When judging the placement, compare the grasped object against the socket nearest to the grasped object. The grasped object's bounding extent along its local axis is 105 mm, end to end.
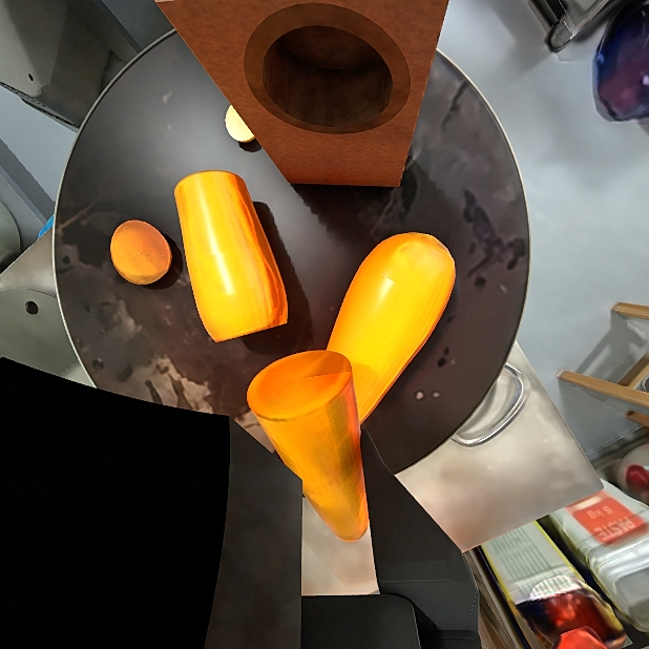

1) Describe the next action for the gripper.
Swing the grasped object's tail end 20° left and 16° closer to the camera, pivoting on its leading end. Shift the grasped object 0.7 mm right and 0.7 mm farther from the camera. Then guide it straight in.

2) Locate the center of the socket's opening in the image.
(327, 89)

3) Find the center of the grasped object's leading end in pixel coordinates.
(298, 378)

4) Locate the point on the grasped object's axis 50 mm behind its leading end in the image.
(326, 457)

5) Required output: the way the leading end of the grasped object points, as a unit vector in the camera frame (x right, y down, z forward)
[-0.25, -0.87, -0.44]

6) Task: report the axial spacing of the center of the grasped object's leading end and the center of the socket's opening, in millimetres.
107.3 mm

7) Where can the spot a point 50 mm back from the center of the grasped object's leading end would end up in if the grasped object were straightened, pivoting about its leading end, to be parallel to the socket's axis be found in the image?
(288, 483)

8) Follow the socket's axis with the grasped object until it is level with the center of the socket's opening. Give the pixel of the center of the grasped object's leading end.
(325, 87)

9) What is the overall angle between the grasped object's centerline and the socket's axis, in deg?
26°
